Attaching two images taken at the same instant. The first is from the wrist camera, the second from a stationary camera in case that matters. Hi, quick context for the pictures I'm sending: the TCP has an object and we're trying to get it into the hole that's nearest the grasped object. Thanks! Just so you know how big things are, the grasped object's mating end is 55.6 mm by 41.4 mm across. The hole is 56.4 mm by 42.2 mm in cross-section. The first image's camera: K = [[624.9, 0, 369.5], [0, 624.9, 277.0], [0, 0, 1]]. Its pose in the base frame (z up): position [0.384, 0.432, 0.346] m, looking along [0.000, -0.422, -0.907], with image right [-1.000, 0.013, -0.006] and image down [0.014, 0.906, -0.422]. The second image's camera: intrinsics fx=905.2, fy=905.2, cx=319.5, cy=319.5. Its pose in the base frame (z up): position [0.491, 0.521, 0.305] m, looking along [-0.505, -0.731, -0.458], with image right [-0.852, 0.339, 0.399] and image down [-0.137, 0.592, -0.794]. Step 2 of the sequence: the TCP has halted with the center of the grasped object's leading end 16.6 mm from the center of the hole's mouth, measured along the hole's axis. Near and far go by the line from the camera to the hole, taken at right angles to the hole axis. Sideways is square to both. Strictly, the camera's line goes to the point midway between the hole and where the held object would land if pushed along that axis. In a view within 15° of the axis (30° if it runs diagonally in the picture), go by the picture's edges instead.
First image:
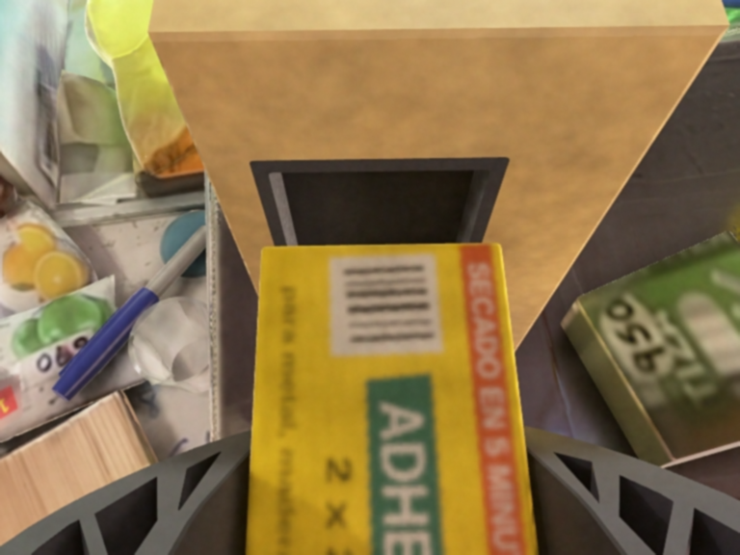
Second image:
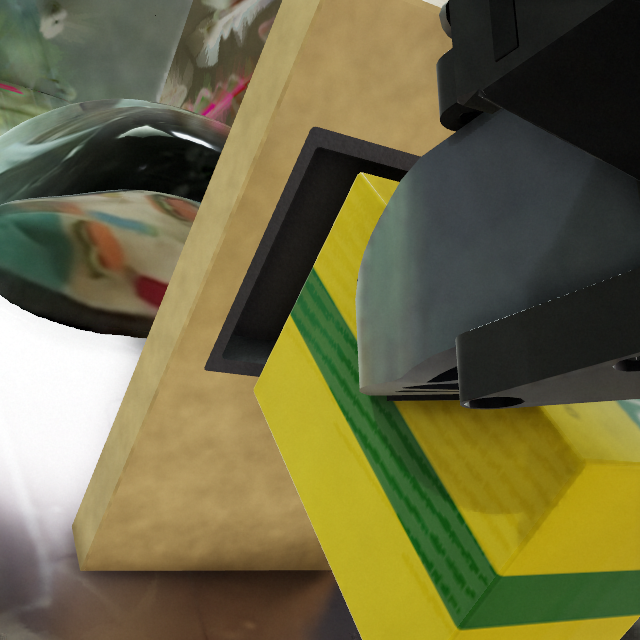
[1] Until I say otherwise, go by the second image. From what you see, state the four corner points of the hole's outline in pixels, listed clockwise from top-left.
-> (317, 145), (474, 189), (369, 377), (220, 358)
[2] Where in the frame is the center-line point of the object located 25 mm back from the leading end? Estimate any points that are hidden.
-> (434, 376)
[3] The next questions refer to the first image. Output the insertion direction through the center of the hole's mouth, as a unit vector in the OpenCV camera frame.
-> [-0.01, -0.91, 0.42]
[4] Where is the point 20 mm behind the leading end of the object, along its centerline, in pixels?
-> (384, 393)
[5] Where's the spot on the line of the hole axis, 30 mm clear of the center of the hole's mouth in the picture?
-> (380, 367)
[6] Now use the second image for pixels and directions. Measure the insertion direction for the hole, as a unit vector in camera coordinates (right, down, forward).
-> [-0.34, -0.59, 0.73]
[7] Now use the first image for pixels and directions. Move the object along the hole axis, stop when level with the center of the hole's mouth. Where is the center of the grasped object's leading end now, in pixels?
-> (378, 232)
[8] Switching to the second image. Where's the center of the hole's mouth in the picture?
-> (346, 274)
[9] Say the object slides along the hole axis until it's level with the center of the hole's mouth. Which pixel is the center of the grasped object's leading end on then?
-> (354, 258)
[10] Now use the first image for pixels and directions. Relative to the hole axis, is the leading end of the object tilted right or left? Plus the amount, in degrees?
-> 2° left
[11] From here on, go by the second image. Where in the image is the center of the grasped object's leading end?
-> (382, 300)
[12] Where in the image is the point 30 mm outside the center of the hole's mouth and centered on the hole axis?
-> (398, 355)
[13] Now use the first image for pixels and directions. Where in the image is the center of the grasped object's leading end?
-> (379, 300)
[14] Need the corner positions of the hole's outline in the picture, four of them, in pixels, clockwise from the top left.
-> (267, 172), (490, 169), (454, 290), (299, 292)
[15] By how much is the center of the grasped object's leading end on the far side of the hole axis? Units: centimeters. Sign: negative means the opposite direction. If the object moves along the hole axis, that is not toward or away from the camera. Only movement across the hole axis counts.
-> -0.45
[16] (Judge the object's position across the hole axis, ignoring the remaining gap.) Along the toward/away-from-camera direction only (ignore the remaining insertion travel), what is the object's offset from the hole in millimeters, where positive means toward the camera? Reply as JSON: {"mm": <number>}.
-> {"mm": 4.5}
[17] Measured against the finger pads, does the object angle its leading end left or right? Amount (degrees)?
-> 1° left
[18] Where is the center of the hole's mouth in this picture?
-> (378, 241)
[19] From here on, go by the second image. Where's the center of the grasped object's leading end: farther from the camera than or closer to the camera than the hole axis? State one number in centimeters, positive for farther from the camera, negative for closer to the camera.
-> -0.28
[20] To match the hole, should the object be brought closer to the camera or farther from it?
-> Farther
